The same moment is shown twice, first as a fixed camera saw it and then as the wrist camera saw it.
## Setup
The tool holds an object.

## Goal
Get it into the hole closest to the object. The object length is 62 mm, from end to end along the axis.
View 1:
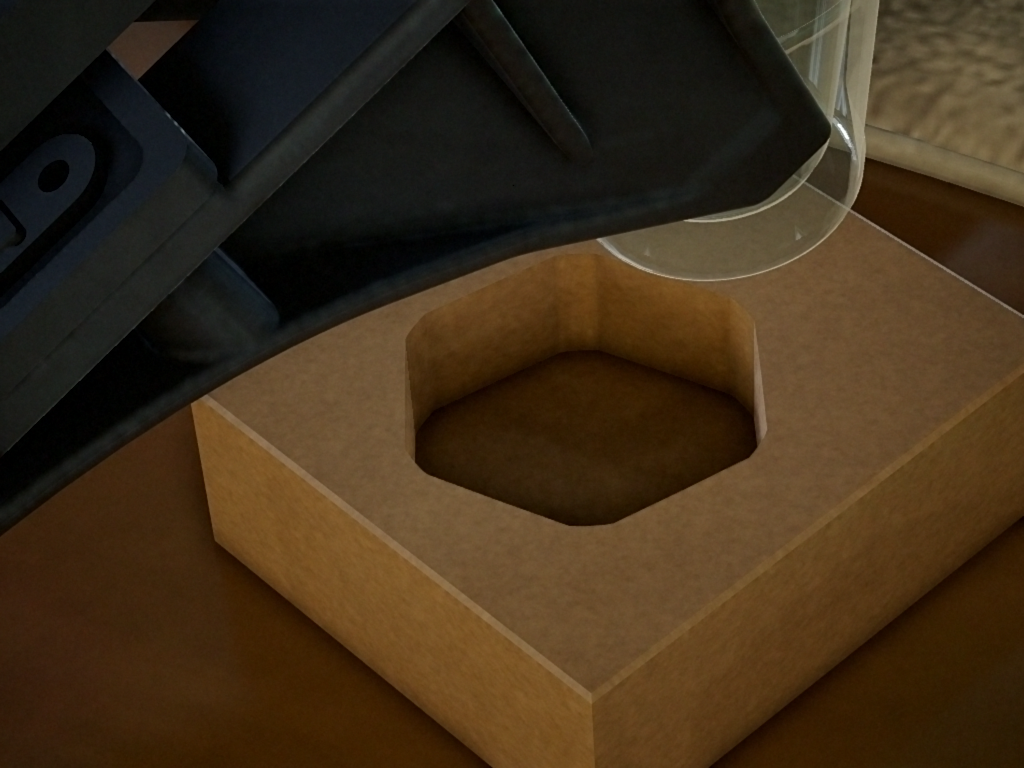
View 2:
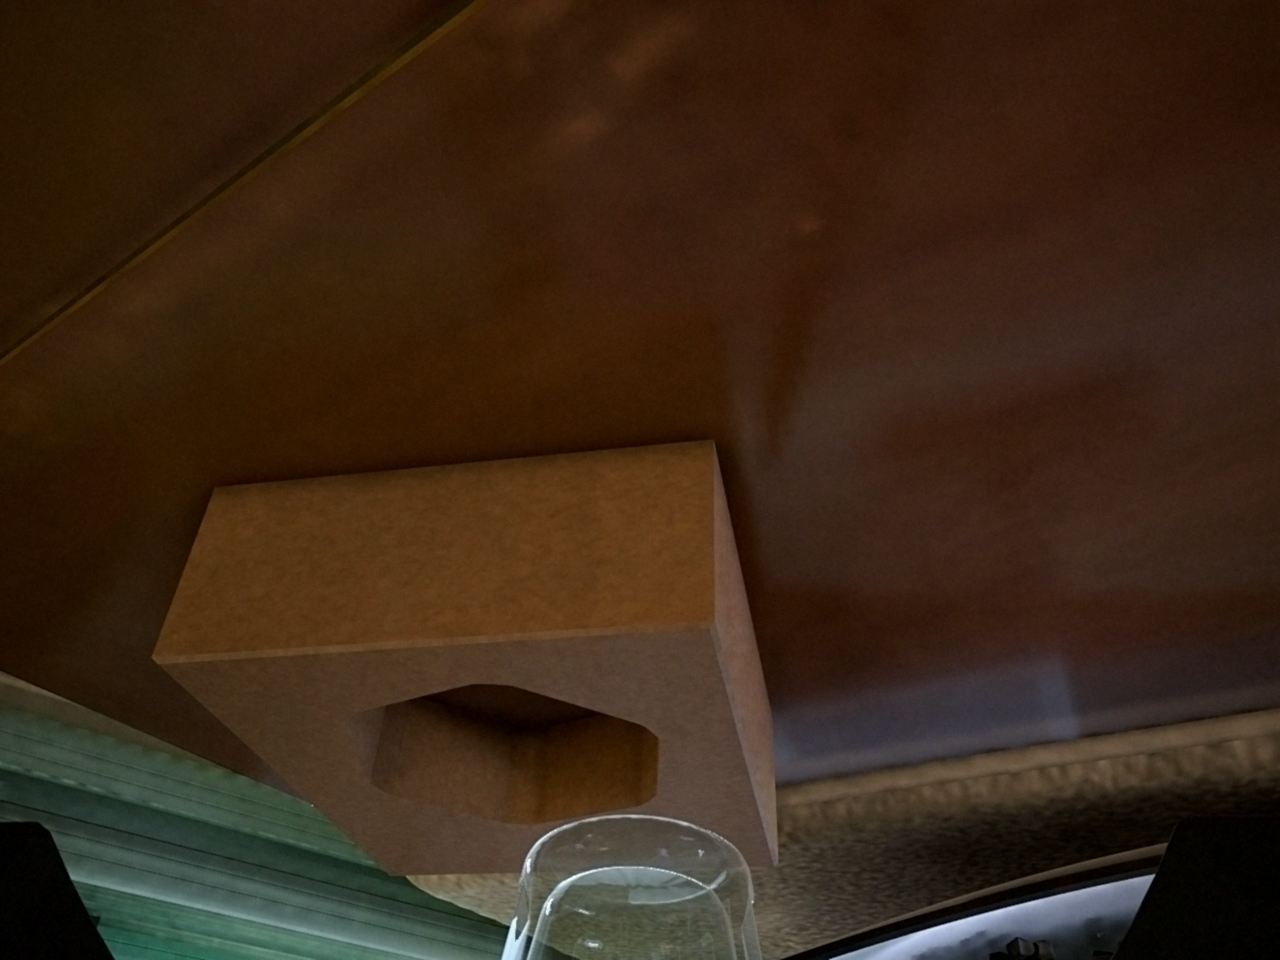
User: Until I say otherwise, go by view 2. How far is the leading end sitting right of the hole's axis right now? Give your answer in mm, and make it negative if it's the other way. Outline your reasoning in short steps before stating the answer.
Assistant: Leading end at x=637, y=864, hole at x=507, y=762
Gap along the axis ≈ 2.3 mm
Pushed straight in, it lands at x=637, y=849
Its miss has a component of 136.0 px right
Scale that way ≈ 6.63 px/mm
Offset = 136.0 / 6.63 = 20.5 mm
Answer: 20.5
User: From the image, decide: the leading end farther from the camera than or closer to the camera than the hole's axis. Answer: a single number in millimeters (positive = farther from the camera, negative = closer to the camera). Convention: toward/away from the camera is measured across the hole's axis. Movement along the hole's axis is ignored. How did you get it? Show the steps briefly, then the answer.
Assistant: View 2: leading end at x=637, y=864, hole at x=507, y=762
View 1: leading end at x=718, y=183, hole at x=582, y=383
Let g be the gap along the axis, d the offset away from view 2's camera, and s the offset to the right in view 2
s ≈ 20.5 mm
In view 2 it looks 13.7 mm out along the axis: 0.92 g + 0.4 d - 0.03 s = 13.7
In view 1 it looks 18.2 mm across the axis (right is positive): 0.89 d - 0.45 s = 18.2
Solving: g = 2.2 mm, d = 30.8 mm
Answer: 30.8
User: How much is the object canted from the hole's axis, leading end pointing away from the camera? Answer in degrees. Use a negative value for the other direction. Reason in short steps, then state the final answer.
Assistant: If it were straight, the object would be seen about 71° from end-on
It's seen about 65° from end-on
Its tail end leans 71 - 65 = 6° closer to the camera, so its leading end points farther from the camera
Answer: 6
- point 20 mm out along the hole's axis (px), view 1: x=576, y=257
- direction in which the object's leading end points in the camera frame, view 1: [0.14, 0.67, 0.73]
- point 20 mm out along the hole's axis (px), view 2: x=489, y=911
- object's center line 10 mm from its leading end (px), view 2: x=634, y=926
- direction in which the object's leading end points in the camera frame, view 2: [0.04, -0.70, 0.71]
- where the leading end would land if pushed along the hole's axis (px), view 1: x=718, y=197
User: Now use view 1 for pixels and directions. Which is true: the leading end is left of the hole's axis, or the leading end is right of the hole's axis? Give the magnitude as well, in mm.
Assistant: right, 17.1 mm
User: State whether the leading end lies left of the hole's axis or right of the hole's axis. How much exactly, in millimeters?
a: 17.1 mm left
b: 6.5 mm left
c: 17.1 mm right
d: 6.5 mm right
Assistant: c
